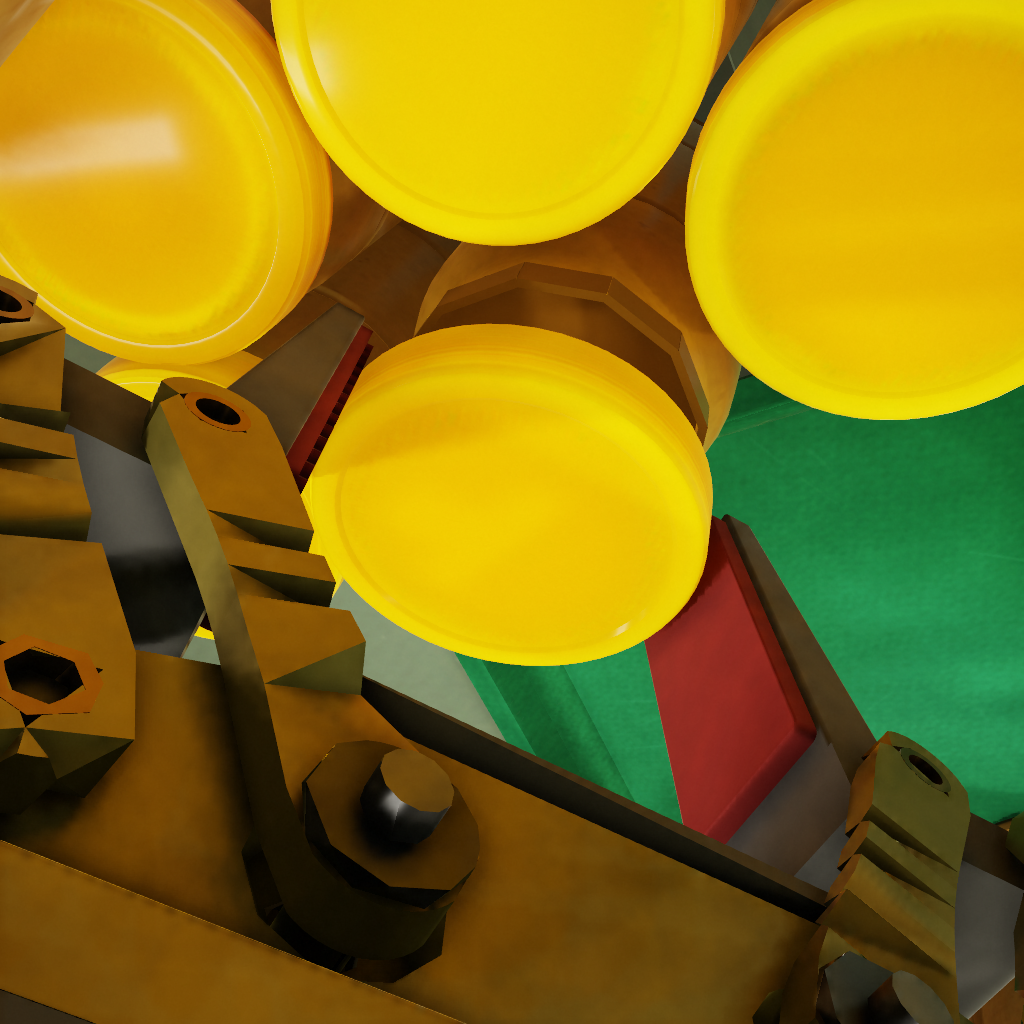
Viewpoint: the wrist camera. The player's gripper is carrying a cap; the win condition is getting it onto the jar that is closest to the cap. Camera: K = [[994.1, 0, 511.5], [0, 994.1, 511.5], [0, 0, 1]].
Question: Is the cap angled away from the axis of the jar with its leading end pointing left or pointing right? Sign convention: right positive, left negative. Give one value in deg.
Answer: -4
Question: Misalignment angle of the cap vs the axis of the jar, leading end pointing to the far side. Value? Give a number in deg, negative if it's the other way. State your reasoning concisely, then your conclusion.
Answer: If it were straight, the cap would be seen about 35° from end-on
It's seen about 42° from end-on
Its tail end leans 42 - 35 = 7° to the far side, so its leading end points to the near side
So: -7
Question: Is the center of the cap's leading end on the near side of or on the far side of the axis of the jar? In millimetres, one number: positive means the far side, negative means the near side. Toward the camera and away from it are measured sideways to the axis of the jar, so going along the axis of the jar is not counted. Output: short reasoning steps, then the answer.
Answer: Leading end at [514, 492], jar at [541, 434]
Gap along the axis ≈ 14.0 mm
Pushed straight on, it lands at [532, 446]
Its miss has a component of 14.2 px to the far side
Scale that way ≈ 5.27 px/mm
Offset = 14.2 / 5.27 = 2.7 mm
So: 2.7
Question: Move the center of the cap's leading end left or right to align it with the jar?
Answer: Right
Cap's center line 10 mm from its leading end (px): [502, 537]
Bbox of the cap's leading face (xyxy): [328, 324, 711, 622]
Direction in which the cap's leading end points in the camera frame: [0.17, -0.67, 0.73]
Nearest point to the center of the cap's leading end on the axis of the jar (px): [524, 480]
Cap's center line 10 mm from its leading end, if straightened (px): [500, 529]
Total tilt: 8°
